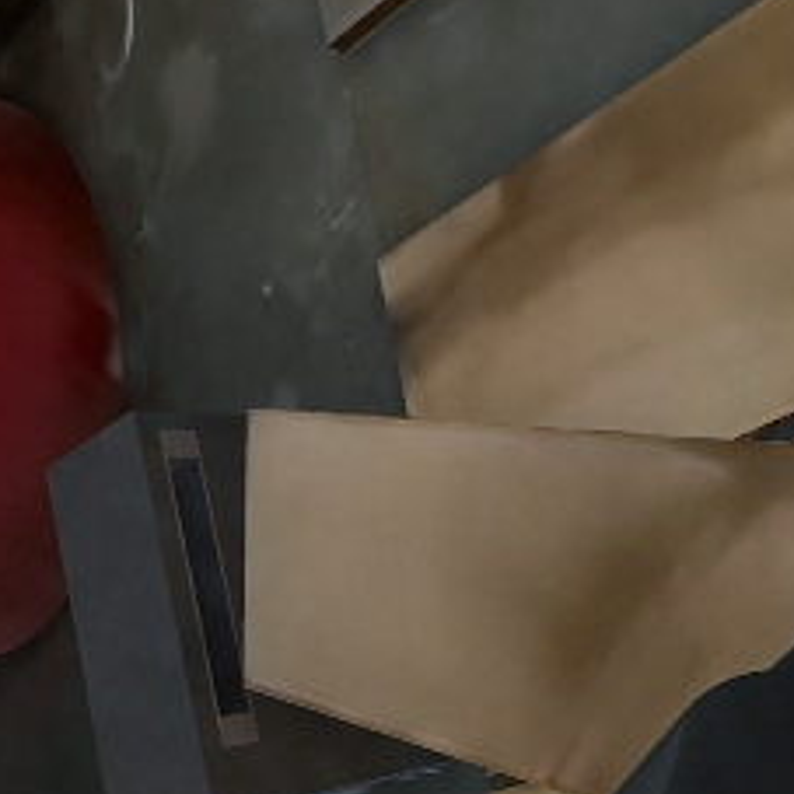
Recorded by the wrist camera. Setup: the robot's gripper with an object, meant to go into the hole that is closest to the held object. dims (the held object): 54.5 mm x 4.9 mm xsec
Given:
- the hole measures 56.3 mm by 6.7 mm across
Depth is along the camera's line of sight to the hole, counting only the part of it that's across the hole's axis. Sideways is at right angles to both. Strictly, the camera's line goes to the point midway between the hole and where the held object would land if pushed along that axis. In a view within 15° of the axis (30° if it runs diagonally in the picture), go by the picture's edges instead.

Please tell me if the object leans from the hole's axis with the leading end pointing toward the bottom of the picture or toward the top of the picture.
Up
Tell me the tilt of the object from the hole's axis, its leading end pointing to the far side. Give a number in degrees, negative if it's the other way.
14
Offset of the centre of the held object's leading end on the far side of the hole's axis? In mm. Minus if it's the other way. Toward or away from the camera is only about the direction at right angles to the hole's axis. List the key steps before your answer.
Leading end at (256, 547), hole at (208, 583)
Gap along the axis ≈ 25.9 mm
Pushed straight in, it lands at (185, 584)
Its miss has a component of 20.2 px to the near side
Scale that way ≈ 4.41 px/mm
Offset = 20.2 / 4.41 = 4.6 mm
Final answer: -4.6
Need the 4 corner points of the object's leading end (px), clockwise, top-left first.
(247, 407), (271, 408), (265, 682), (241, 686)
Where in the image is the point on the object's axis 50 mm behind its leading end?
(402, 576)
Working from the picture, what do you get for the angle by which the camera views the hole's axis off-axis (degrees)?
34°
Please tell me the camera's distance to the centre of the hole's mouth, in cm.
29.7 cm
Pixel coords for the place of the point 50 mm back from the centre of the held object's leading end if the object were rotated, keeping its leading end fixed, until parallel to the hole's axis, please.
(417, 462)
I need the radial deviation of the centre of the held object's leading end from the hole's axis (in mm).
5.0 mm
